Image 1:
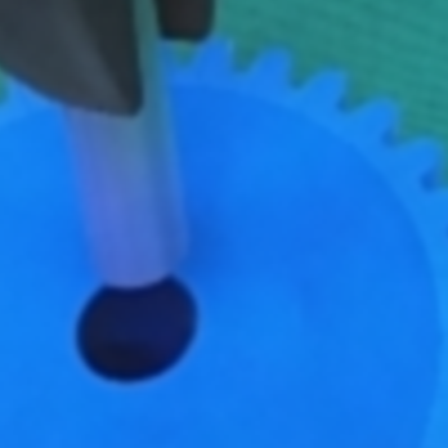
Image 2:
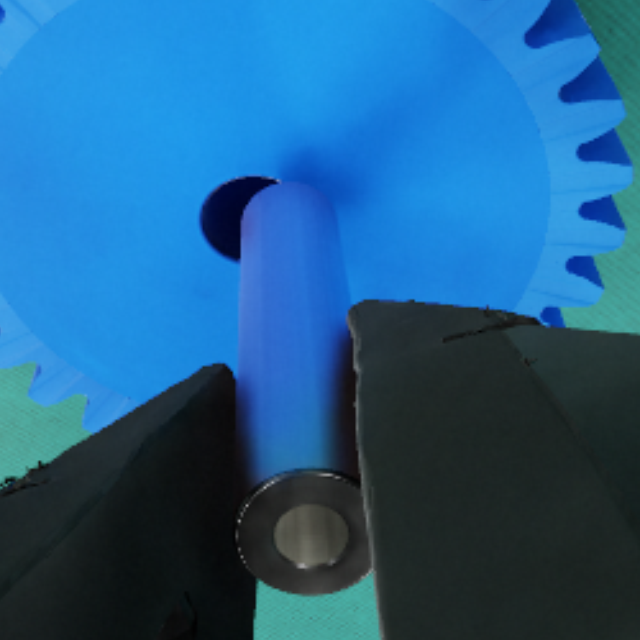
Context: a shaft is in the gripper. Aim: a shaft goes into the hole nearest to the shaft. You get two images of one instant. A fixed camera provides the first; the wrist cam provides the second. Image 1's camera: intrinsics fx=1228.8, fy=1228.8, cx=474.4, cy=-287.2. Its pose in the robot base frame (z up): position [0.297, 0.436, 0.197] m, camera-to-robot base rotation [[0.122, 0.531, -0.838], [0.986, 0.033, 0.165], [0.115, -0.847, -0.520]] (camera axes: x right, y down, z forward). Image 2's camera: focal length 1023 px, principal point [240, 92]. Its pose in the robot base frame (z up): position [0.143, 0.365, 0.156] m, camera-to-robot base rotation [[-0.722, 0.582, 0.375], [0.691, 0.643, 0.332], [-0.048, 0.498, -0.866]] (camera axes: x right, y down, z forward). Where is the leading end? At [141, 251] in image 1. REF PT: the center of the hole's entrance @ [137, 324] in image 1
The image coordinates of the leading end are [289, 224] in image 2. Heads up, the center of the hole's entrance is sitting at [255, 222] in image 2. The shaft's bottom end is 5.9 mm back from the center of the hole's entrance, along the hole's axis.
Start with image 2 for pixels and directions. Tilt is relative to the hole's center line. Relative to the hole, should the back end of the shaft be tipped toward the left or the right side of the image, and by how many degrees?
Toward the left side, 2 degrees
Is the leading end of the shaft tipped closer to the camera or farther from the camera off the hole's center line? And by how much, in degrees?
farther, 11°
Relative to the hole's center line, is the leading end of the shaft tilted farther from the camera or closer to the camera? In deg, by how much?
farther, 11°
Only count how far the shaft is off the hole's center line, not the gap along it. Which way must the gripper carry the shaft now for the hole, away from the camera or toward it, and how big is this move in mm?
Away from the camera, 4.3 mm.
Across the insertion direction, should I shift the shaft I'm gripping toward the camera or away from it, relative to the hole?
I should shift it away from the camera.
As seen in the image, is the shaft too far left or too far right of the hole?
Too far right
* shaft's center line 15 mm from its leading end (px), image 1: [125, 160]
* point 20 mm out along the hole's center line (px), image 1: [132, 224]
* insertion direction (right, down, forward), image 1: [-0.11, 0.85, 0.52]
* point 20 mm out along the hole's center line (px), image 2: [249, 327]
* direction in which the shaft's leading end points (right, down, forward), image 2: [0.01, -0.32, 0.95]
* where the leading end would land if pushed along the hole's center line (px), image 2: [289, 197]
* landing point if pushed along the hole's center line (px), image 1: [142, 279]
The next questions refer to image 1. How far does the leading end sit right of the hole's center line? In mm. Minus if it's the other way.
0.9
